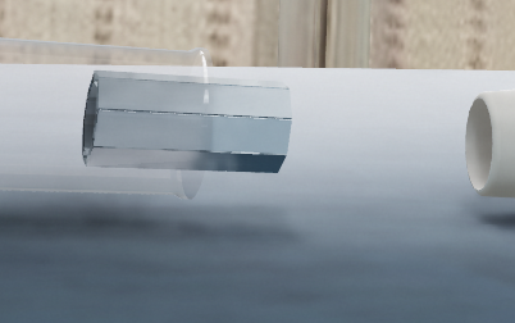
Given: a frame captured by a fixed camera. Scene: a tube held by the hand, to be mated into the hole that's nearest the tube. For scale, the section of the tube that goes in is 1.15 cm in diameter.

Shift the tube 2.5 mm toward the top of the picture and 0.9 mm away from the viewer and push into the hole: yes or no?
No. That move goes the wrong way. Swing the tube's rear end 3 degrees toward the bottom of the picture and 5 degrees away from the viewer, pivoting on its leading end. Move the tube 2.5 mm toward the bottom of the picture and 0.9 mm away from the viewer. Then guide it straight in.
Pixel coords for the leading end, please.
[279, 126]
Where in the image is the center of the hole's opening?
[478, 143]
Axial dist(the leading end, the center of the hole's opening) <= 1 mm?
no
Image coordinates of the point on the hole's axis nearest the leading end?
[277, 145]
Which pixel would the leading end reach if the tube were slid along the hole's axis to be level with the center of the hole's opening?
[480, 125]
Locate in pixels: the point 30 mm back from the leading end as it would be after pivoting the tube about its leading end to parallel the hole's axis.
[41, 128]
